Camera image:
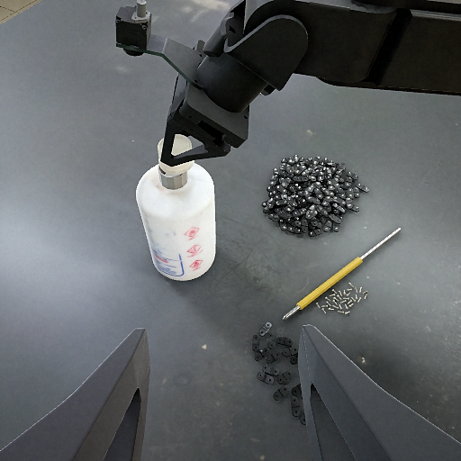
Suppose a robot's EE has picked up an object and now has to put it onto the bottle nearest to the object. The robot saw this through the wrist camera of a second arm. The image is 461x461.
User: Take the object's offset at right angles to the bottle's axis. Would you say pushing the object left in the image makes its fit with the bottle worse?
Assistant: No

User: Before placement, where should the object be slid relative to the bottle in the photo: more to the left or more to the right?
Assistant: It should be slid more to the left.

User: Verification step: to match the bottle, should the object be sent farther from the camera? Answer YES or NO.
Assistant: NO

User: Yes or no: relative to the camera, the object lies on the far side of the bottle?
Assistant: Yes

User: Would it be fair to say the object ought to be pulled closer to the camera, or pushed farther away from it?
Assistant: pulled
